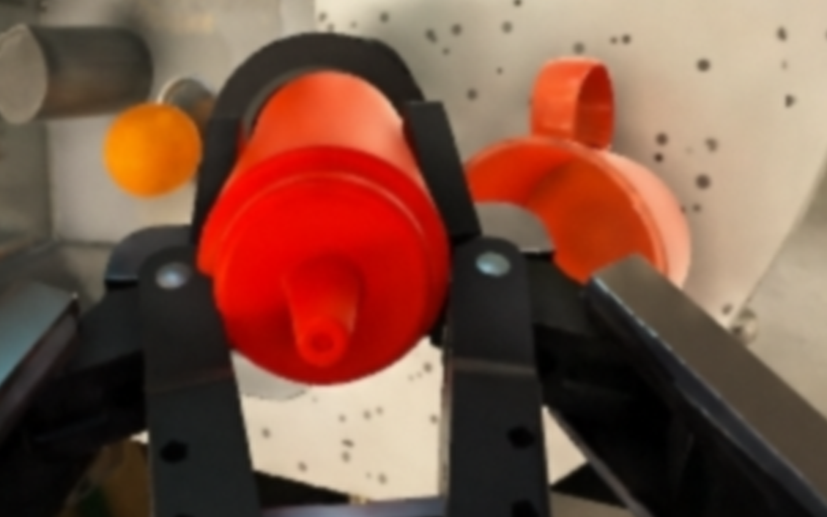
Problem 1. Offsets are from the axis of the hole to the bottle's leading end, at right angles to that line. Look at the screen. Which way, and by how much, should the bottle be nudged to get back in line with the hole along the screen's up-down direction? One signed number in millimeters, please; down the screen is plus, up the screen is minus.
+2.4 mm
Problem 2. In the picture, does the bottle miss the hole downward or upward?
It misses upward in the picture.
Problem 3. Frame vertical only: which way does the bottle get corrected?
Toward the bottom
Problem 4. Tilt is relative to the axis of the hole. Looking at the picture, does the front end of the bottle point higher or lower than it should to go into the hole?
higher
